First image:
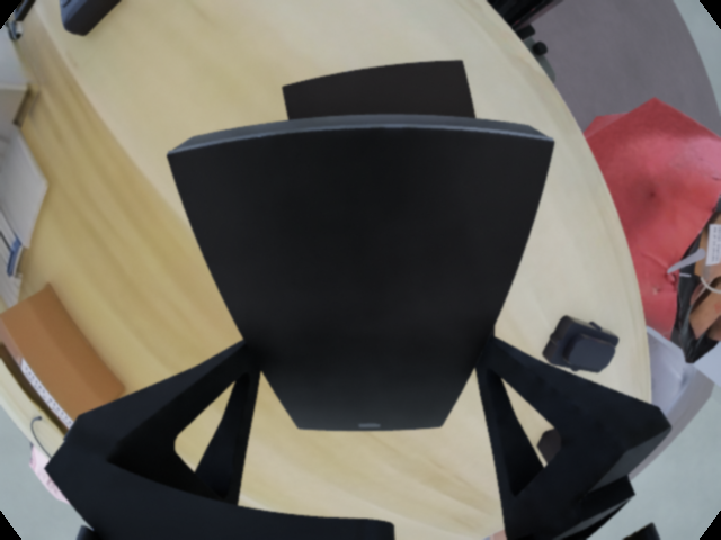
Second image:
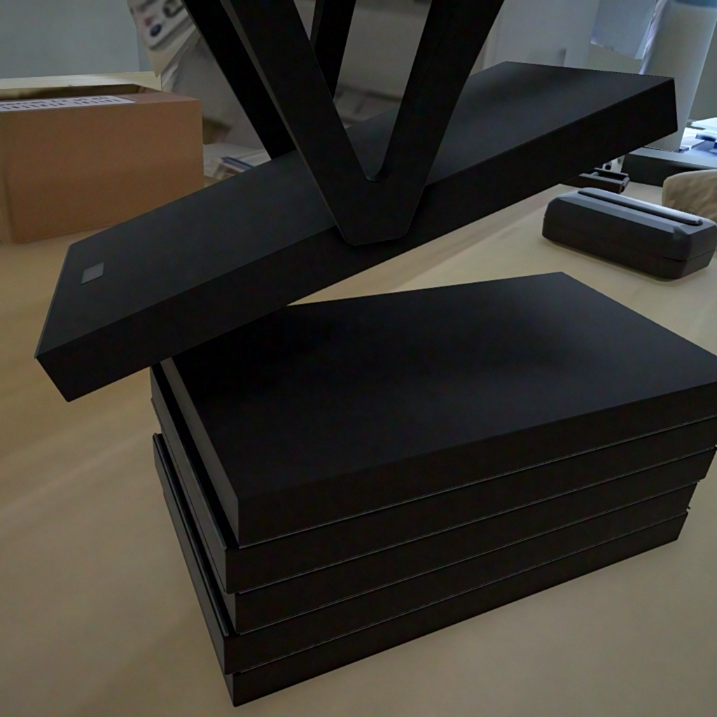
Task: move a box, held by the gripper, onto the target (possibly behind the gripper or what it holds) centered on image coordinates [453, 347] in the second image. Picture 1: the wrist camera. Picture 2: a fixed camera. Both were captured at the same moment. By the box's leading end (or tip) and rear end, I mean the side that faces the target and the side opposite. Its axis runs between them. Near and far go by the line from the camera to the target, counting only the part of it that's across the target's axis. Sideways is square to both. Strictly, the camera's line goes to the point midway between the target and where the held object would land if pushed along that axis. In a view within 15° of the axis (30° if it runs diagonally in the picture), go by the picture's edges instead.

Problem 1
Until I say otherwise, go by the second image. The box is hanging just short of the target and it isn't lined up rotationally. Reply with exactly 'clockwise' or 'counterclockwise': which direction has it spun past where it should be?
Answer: clockwise
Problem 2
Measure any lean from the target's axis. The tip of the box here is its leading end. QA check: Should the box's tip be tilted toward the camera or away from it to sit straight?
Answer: The tip should be tilted 5.8° toward the camera.
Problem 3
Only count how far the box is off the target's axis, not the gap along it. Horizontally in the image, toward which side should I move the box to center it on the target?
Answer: The right.
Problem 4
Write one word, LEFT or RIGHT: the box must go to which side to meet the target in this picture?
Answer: RIGHT
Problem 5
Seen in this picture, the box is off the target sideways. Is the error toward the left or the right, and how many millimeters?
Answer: Toward the left, 38.8 mm
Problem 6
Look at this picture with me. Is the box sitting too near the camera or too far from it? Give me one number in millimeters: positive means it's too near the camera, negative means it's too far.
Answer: -8.6 mm
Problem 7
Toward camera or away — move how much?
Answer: 8.6 mm toward the camera.
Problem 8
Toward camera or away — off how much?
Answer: 8.6 mm away from the camera.
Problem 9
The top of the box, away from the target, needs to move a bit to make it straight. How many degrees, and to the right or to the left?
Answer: 22.4° to the right
